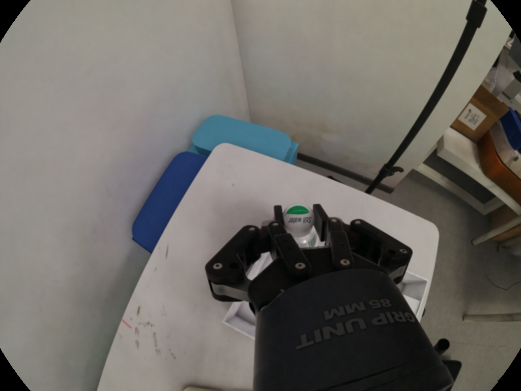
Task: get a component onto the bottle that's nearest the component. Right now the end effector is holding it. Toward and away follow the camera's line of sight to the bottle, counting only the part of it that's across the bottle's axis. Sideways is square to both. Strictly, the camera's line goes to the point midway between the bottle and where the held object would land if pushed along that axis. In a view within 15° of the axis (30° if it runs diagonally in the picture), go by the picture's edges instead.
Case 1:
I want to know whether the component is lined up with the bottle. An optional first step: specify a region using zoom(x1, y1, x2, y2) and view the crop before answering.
zoom(250, 180, 350, 280)
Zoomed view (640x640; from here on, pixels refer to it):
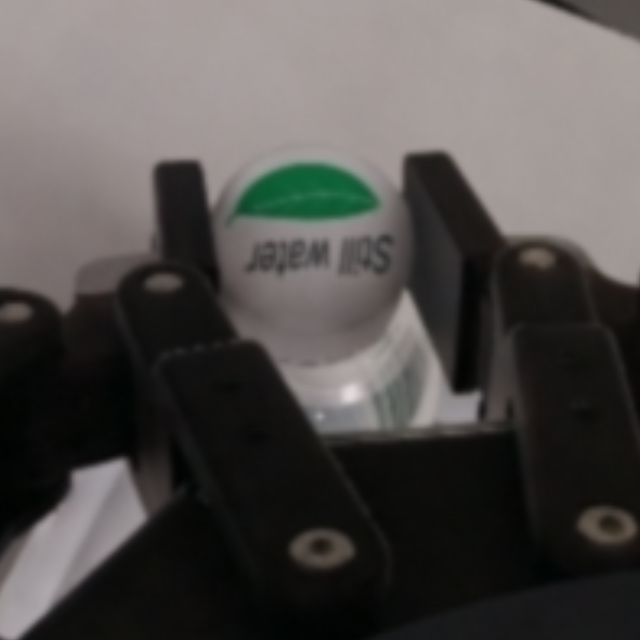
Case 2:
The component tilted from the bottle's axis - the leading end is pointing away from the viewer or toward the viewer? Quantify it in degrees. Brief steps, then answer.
Leading end at x=302, y=272
10 mm back along its center line: x=309, y=248
If it were straight, that would be at x=308, y=253
The difference has a component of 5.1 px away from the viewer
At about 6.24 px/mm, that's 5.1 / 6.24 = 0.8 mm
Its top leans asin(0.8 / 10) = 5° that way, so its leading end points toward the viewer
Final answer: toward, 5°
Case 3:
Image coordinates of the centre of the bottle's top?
x=338, y=289
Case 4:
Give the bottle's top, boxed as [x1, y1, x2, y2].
[261, 215, 415, 366]
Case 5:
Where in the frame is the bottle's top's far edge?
x=364, y=220
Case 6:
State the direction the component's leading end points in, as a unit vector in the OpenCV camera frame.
[0.06, 0.48, 0.88]
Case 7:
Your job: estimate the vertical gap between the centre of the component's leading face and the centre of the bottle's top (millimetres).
4.2 mm
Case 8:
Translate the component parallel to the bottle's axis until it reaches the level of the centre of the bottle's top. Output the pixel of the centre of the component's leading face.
x=300, y=279
